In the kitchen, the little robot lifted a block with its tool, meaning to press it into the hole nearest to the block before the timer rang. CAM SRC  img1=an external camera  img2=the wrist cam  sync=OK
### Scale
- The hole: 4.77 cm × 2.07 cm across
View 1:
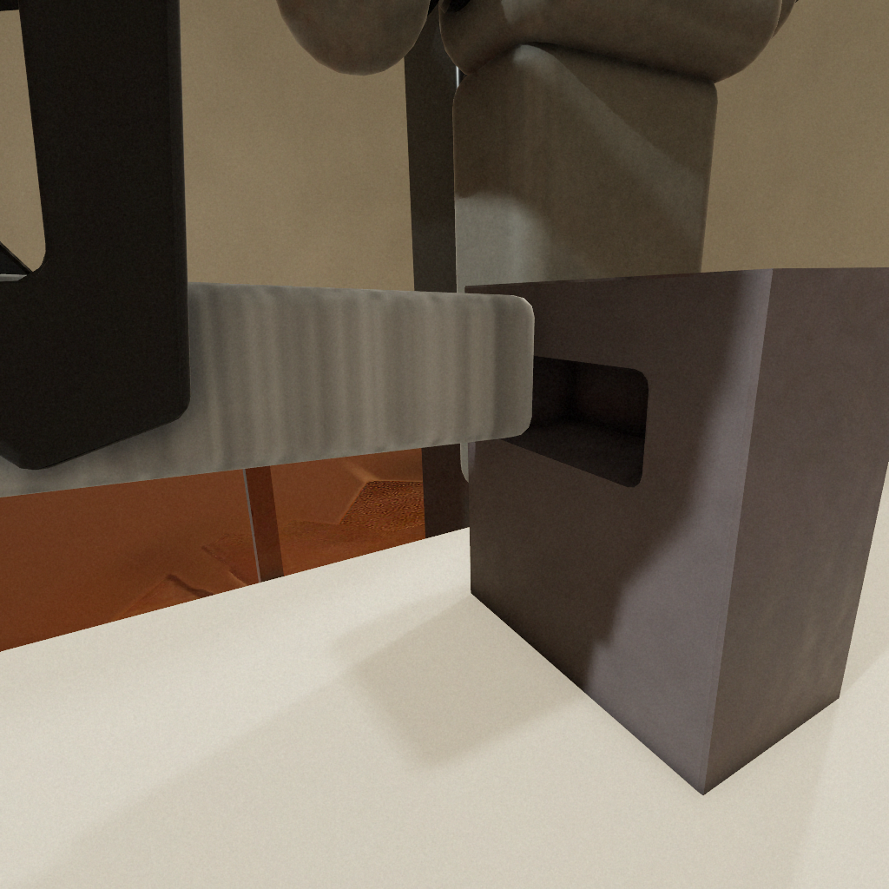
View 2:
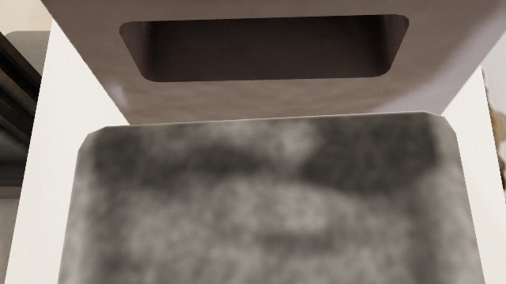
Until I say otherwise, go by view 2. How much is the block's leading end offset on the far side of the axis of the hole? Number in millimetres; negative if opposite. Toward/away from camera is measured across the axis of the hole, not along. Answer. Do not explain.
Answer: -11.5
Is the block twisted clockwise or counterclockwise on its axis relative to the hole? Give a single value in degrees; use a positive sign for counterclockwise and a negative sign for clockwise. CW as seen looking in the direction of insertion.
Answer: +3
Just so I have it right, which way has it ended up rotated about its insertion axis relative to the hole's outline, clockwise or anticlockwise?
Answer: Anticlockwise
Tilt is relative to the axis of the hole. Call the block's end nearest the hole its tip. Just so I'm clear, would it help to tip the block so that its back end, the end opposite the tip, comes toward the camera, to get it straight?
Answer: No
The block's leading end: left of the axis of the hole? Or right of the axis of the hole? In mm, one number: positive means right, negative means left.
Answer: +0.1
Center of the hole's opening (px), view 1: (550, 409)
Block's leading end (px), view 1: (458, 362)
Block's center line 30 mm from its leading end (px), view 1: (287, 367)
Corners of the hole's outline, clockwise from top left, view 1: (485, 349), (650, 371), (640, 492), (486, 434)
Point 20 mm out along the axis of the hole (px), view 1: (467, 423)
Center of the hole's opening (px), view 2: (263, 52)
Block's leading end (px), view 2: (265, 143)
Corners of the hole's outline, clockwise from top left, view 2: (113, 22), (414, 13), (386, 77), (145, 82)
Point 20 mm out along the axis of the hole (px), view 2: (264, 158)
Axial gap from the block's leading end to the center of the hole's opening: 21.8 mm
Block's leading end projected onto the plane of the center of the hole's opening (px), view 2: (263, 13)
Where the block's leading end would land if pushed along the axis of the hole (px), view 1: (553, 352)
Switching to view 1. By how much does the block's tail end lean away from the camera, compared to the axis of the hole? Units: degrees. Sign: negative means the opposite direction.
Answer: -1
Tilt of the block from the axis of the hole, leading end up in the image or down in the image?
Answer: Down
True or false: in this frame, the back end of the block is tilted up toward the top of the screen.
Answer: True
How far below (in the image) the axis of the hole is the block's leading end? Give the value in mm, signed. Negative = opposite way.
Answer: -11.2
